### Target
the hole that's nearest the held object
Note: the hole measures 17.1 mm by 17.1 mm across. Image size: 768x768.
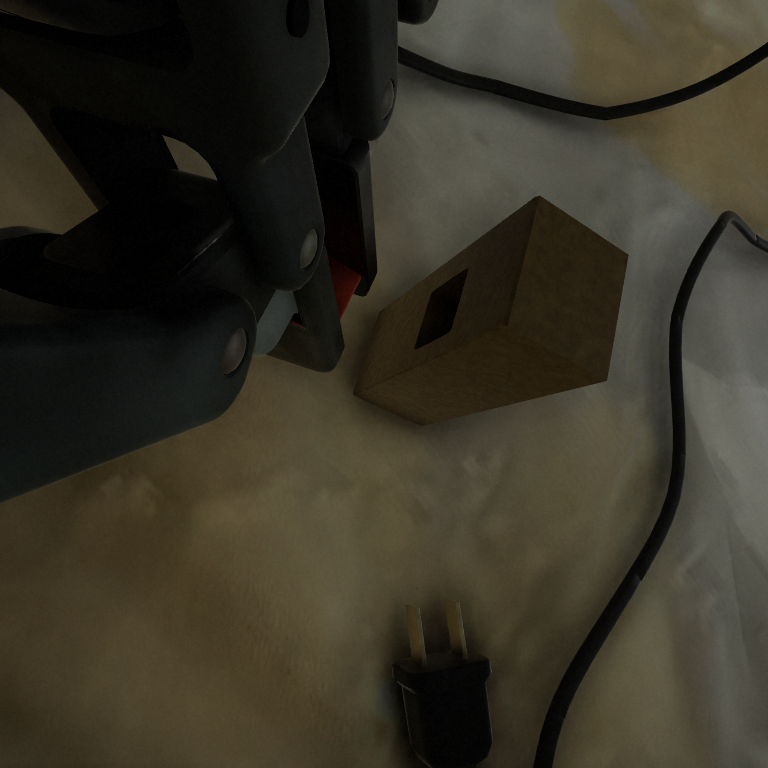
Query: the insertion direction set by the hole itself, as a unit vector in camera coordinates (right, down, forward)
[0.86, 0.40, 0.33]
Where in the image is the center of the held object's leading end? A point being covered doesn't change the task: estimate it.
x=338, y=311
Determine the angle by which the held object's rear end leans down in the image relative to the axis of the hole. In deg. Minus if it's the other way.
-3
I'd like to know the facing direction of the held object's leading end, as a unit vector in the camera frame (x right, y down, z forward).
[0.84, 0.46, 0.30]
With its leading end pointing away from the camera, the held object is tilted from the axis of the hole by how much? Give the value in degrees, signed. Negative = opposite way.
-2
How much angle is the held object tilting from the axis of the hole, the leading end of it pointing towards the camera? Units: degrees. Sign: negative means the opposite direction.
2
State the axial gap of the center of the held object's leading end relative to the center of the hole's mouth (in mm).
23
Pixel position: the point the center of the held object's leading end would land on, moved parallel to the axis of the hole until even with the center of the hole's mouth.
x=426, y=354
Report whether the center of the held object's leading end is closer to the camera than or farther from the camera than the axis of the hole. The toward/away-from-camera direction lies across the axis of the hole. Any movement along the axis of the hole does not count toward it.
Closer
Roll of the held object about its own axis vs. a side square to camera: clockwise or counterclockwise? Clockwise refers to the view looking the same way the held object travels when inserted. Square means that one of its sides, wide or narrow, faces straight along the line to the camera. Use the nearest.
Counterclockwise
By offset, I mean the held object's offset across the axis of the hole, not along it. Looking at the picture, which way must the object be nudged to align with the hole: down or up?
Up
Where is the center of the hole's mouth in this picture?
x=440, y=310
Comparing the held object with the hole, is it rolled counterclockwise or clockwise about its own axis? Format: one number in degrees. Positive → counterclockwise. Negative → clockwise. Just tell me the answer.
-11
